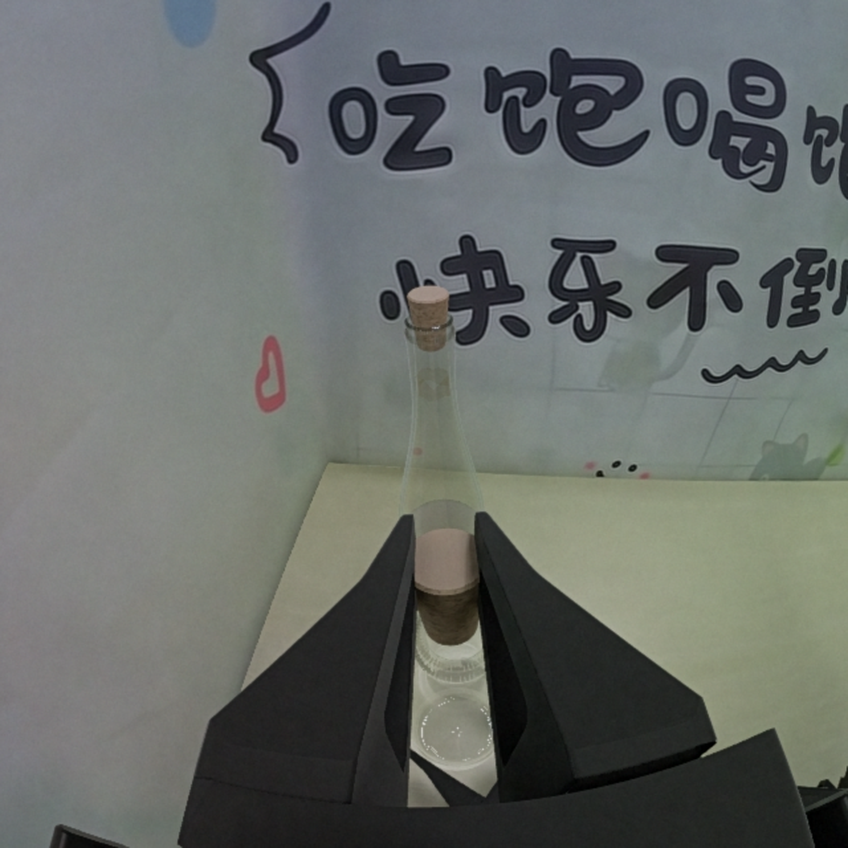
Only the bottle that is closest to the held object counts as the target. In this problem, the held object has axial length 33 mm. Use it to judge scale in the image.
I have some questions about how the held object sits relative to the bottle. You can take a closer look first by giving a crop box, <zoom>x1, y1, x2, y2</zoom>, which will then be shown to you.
<zoom>330, 490, 520, 680</zoom>
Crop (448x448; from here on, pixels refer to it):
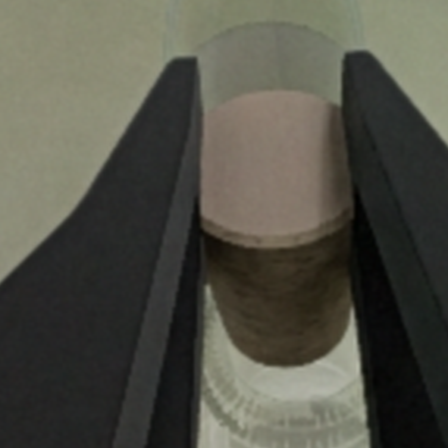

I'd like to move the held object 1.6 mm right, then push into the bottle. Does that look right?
Not yet. Swing the held object's rear end 10° closer to the camera, pivoting on its leading end. Then make that move, and push it straight in.
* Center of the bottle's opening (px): [299, 327]
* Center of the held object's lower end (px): [287, 317]
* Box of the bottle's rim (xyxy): [219, 256, 380, 402]
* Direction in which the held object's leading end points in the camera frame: [0.09, 0.85, 0.52]
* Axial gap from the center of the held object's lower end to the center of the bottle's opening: 4.6 mm
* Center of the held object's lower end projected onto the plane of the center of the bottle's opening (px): [287, 329]
